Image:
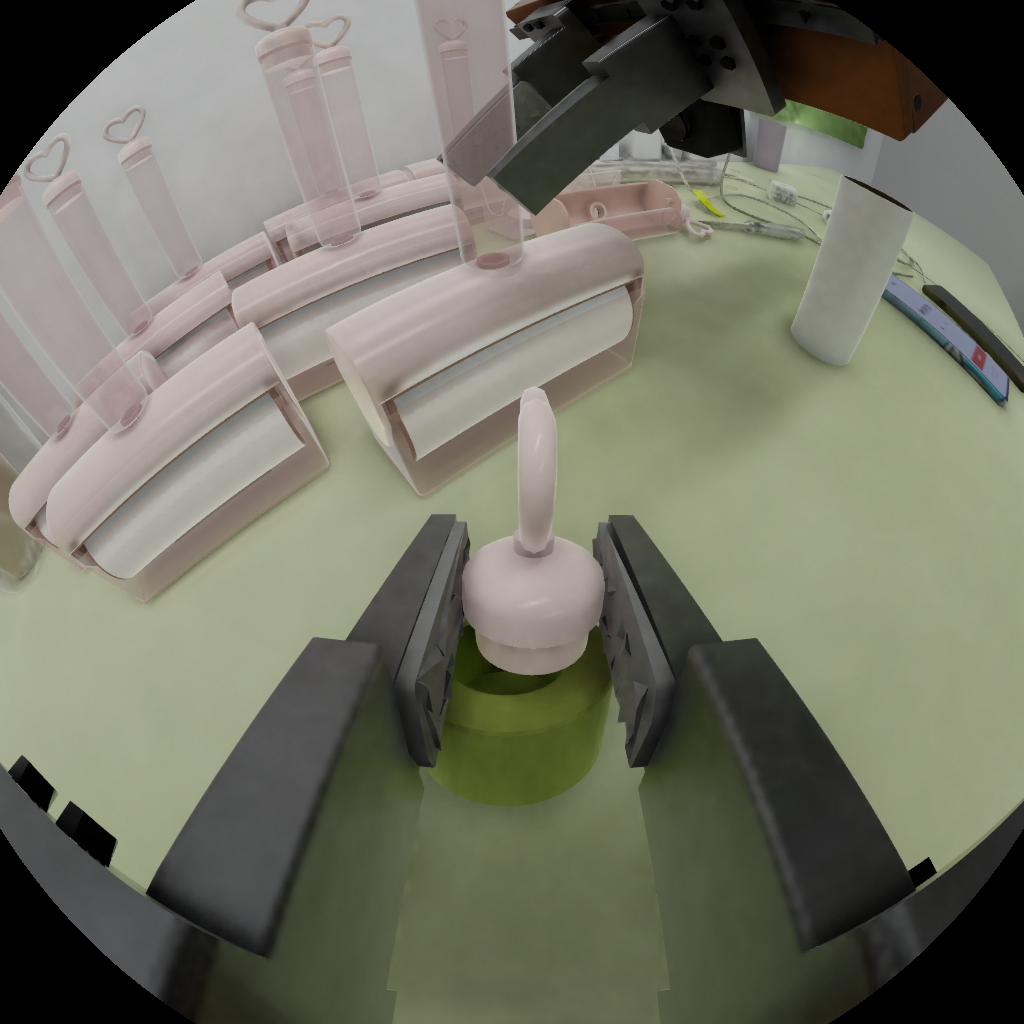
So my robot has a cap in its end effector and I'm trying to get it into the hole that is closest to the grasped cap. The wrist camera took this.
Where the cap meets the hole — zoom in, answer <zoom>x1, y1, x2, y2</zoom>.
<zoom>330, 360, 800, 830</zoom>
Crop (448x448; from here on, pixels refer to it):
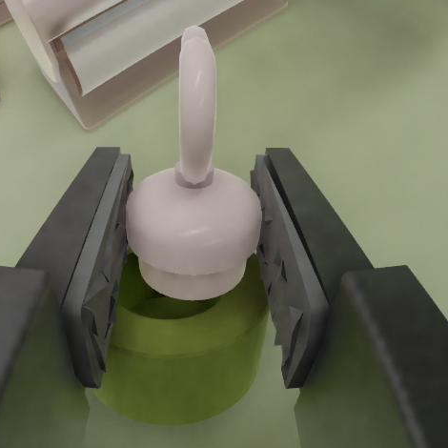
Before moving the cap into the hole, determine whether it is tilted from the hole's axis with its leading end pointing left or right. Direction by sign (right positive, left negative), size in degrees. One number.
0
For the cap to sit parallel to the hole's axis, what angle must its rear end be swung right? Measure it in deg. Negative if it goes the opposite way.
0
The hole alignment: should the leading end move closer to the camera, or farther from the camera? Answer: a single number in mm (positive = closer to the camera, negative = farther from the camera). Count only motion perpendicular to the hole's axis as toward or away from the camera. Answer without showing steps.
-3.0
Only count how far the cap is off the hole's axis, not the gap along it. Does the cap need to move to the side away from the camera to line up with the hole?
Yes
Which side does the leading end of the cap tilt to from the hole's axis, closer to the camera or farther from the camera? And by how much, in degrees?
4° farther
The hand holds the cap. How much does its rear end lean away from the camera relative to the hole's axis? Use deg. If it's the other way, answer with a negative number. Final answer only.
-4
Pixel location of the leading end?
(192, 263)
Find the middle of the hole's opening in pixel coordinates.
(168, 277)
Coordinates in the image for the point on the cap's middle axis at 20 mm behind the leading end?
(194, 160)
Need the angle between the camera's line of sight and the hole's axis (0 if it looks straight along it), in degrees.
52
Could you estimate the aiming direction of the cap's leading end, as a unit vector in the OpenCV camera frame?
[0.01, 0.92, 0.39]
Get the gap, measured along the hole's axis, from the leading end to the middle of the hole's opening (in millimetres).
5.7
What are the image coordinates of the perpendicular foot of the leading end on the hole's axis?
(167, 253)
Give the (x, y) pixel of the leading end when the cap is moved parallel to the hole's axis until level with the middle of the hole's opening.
(191, 287)
